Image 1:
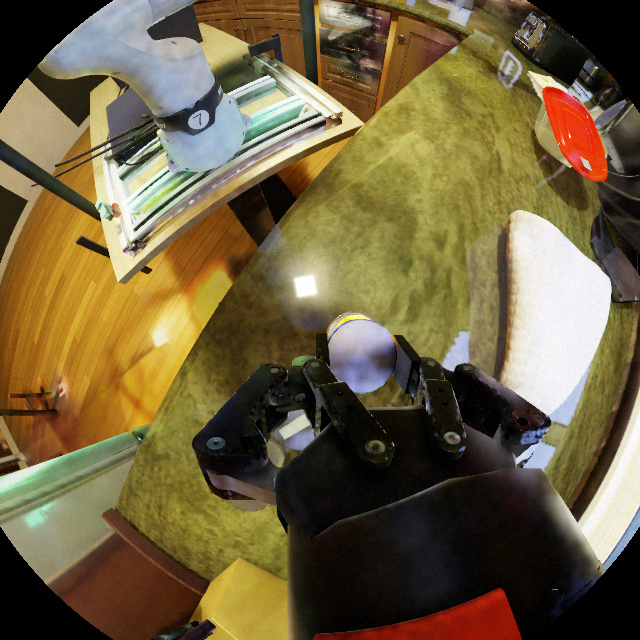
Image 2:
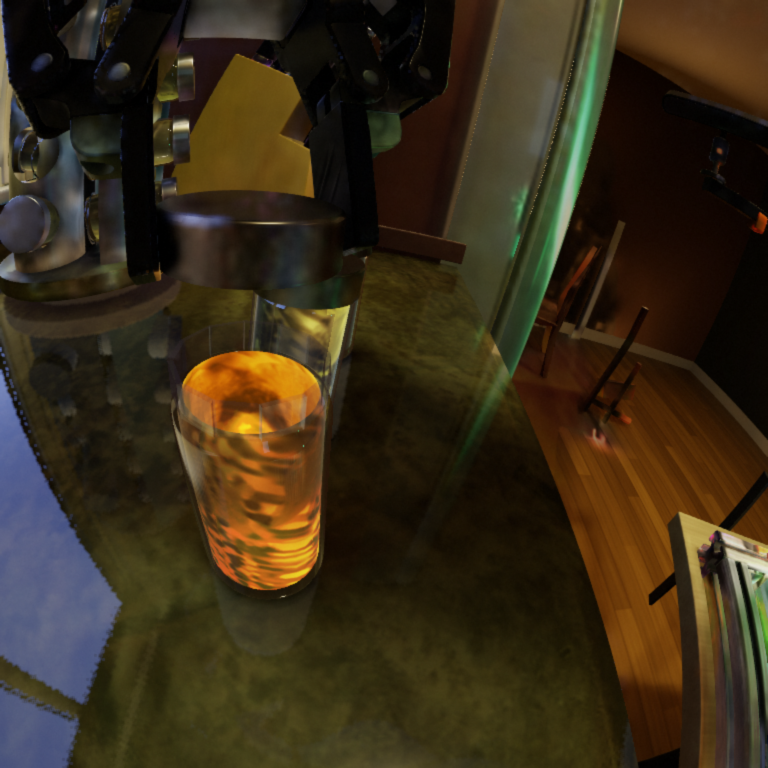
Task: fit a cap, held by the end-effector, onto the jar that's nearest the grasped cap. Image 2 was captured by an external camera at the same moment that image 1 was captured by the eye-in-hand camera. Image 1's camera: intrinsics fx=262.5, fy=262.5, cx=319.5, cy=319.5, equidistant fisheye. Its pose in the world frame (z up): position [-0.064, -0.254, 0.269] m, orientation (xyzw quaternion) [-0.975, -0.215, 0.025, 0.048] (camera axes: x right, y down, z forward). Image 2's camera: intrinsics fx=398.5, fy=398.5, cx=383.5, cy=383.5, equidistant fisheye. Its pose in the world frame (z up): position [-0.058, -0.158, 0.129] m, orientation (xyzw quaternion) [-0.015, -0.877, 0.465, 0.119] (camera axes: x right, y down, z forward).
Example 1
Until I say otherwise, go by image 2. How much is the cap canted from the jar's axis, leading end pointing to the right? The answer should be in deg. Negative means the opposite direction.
1

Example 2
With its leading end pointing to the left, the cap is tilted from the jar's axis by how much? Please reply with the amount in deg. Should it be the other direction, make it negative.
-1

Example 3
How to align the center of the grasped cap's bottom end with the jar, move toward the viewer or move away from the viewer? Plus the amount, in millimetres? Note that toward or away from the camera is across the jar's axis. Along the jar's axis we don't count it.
toward, 11 mm

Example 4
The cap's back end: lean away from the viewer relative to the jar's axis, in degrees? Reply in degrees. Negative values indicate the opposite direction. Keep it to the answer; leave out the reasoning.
0
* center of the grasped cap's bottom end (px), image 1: x=358, y=354
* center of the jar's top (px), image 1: x=357, y=338
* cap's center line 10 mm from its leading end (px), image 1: x=360, y=355
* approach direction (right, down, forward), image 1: [0.03, 0.10, 0.99]
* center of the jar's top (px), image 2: x=250, y=355
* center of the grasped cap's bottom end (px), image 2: x=249, y=255
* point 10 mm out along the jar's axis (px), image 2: x=251, y=317
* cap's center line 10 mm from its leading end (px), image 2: x=252, y=214
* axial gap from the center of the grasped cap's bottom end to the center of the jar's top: 21 mm
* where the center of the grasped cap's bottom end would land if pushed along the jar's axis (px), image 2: x=245, y=332
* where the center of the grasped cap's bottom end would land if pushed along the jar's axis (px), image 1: x=355, y=353
